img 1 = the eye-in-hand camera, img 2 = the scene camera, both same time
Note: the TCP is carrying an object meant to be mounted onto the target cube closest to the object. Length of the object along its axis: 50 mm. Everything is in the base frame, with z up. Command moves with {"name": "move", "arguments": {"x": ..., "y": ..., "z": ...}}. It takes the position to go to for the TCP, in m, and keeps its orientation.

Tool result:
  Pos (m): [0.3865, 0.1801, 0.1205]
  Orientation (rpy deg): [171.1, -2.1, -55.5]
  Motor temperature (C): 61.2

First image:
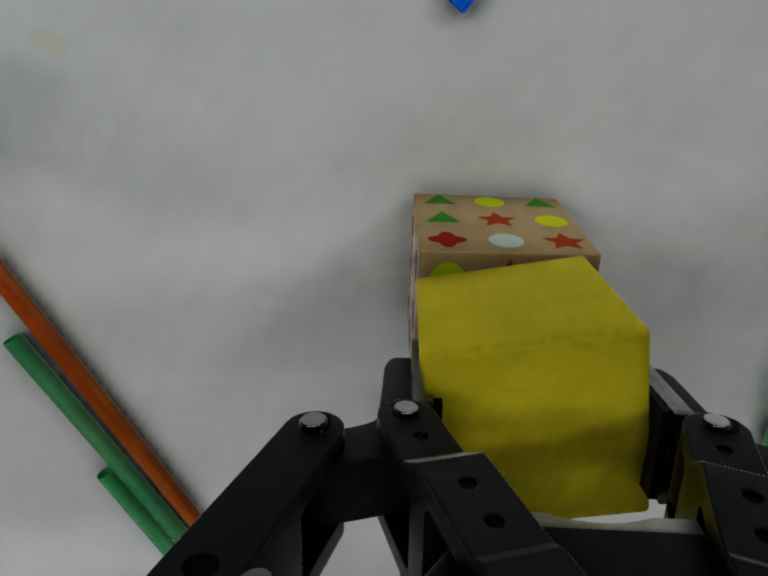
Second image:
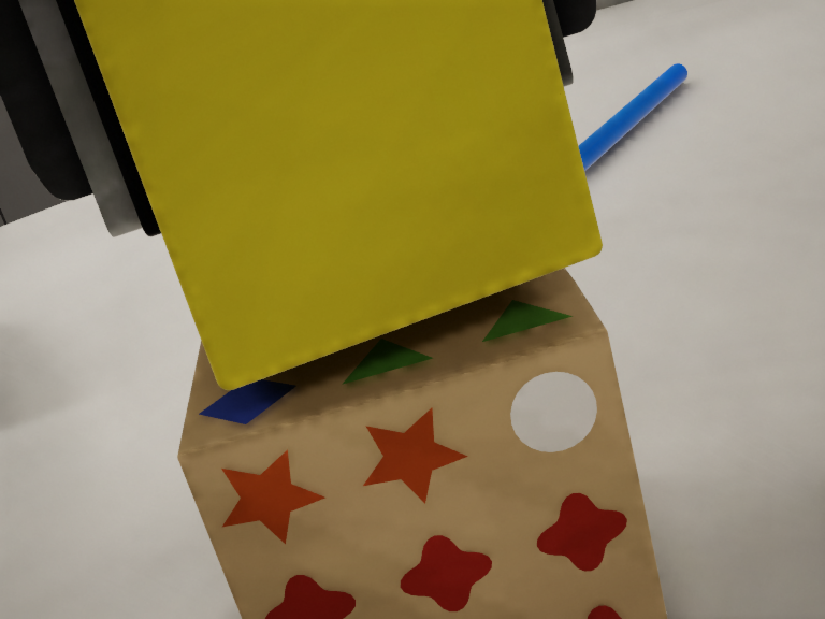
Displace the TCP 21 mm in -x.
{"name": "move", "arguments": {"x": 0.3655, "y": 0.1801, "z": 0.1205}}
